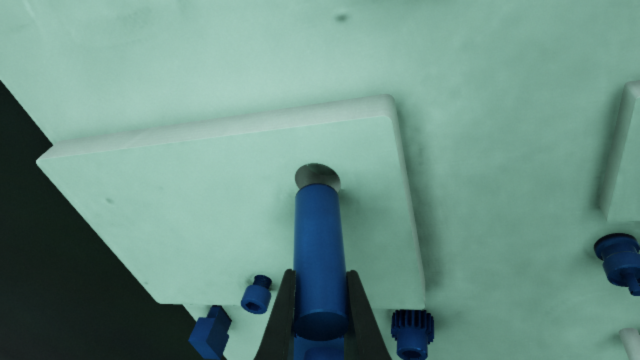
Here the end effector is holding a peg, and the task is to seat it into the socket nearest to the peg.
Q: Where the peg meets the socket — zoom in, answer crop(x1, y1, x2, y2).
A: crop(160, 100, 420, 360)
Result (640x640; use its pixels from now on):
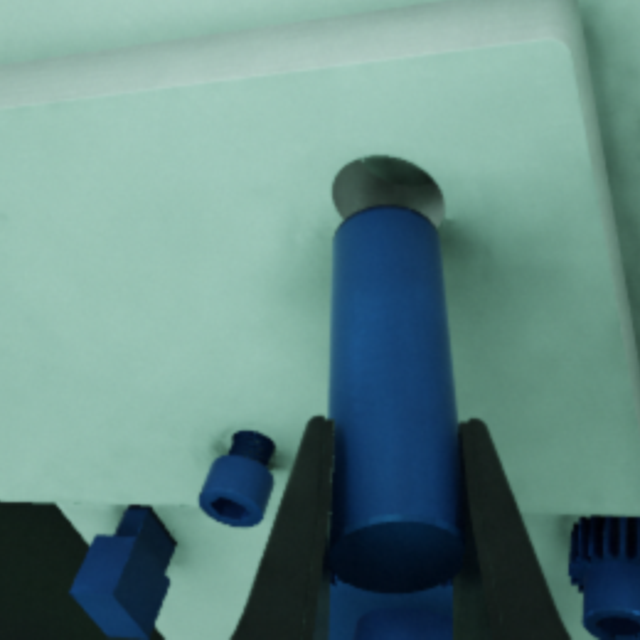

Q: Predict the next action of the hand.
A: Tilt the peg's tail end 12.2 deg left and 3.7 deg to the far side, pivoting on its leading end. Shift the peg 1.5 mm left and 4.1 mm to the near side. Then push it straight in.
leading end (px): (386, 243)
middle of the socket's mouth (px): (387, 201)
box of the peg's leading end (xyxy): [332, 202, 440, 281]
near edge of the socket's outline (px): (399, 159)
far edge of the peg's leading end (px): (375, 281)
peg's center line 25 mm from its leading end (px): (391, 377)
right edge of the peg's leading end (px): (438, 251)
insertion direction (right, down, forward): [0.19, -0.65, 0.74]
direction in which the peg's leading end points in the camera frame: [-0.03, -0.65, 0.76]
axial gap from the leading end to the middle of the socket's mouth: 4.4 mm
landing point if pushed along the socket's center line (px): (392, 223)
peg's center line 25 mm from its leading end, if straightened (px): (348, 376)
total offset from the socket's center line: 4.3 mm
